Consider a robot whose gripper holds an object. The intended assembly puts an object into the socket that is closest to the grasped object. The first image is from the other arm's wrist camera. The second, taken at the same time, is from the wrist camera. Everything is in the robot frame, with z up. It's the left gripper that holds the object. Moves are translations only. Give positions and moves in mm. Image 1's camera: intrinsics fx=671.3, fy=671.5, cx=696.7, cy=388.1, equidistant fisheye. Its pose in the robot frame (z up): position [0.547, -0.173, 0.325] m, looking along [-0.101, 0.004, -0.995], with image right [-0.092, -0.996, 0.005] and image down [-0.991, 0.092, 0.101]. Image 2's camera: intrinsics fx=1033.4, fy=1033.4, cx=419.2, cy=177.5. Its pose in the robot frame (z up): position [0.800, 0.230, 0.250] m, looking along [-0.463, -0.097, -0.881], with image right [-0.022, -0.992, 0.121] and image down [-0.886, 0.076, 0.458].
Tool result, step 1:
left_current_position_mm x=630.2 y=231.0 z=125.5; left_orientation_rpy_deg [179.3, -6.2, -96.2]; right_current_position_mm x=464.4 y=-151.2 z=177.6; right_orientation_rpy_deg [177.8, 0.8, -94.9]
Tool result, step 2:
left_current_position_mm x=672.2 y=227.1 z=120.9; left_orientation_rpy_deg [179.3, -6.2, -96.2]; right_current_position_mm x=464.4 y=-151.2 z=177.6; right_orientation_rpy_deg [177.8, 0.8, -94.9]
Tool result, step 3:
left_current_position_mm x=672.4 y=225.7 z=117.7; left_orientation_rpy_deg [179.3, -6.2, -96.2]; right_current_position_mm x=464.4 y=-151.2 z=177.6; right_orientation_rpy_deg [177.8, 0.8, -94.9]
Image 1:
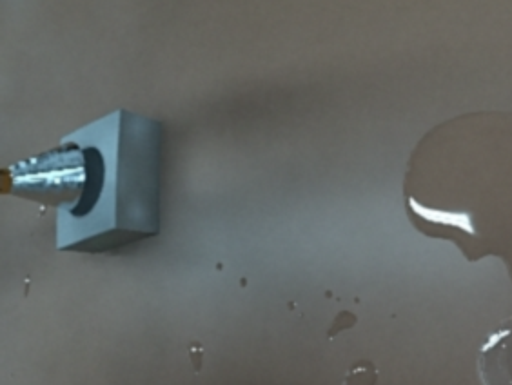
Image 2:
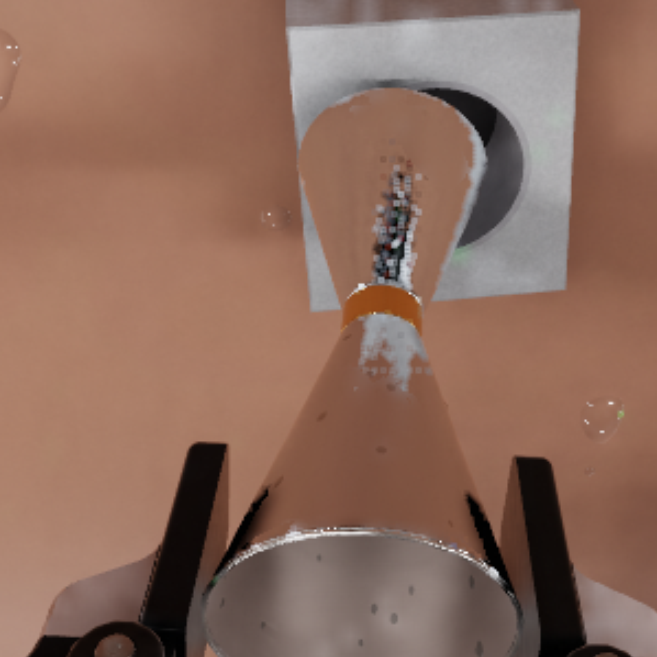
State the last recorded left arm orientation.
[179.3, -6.2, -96.2]
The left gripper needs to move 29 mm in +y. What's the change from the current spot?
x=0.0 y=29.0 z=0.0
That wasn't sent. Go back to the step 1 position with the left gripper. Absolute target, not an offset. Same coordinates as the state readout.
x=630.2 y=231.0 z=125.5
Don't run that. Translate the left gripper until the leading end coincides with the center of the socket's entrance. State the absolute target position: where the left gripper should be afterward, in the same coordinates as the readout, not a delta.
x=666.6 y=215.4 z=111.5
